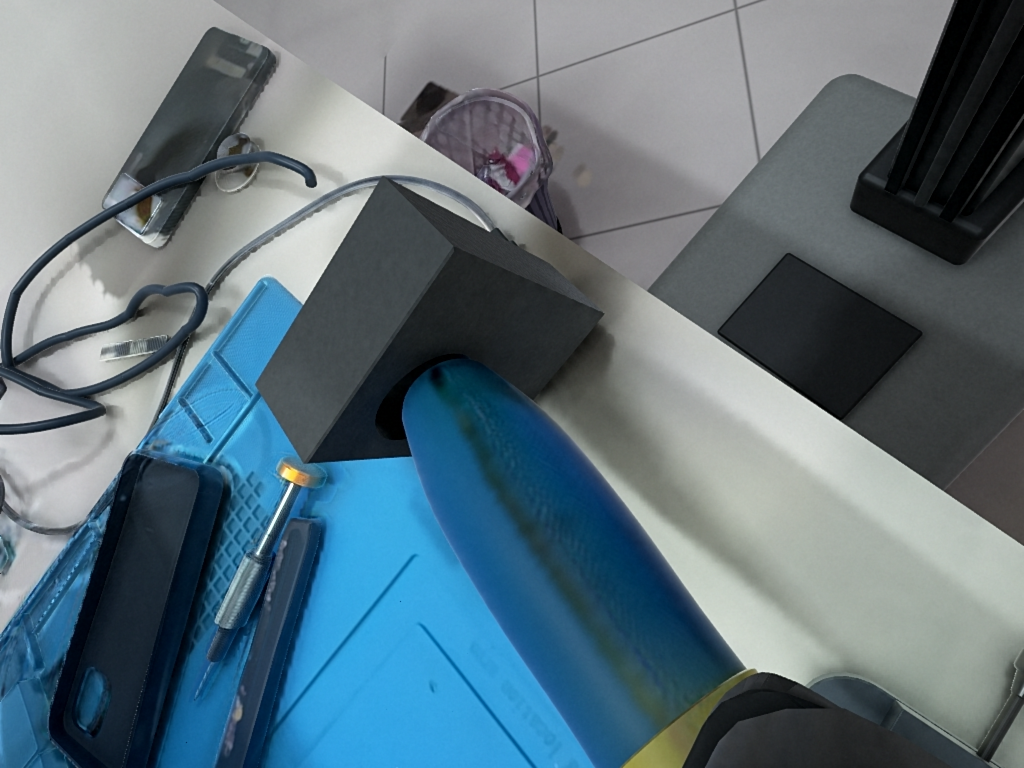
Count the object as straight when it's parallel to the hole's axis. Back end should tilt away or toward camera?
away

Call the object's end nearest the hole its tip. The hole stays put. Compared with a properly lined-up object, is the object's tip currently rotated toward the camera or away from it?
The tip is rotated 13.0° away from the camera.

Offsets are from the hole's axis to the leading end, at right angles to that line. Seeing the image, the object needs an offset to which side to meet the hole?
The left

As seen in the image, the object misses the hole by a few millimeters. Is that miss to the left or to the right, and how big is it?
To the right, 5 mm

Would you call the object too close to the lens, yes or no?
Yes

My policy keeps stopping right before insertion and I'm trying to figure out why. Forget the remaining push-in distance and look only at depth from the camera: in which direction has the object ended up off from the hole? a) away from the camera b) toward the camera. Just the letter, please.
b

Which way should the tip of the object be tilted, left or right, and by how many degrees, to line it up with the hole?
Left, 3.5 degrees

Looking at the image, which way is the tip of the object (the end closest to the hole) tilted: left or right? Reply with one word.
right
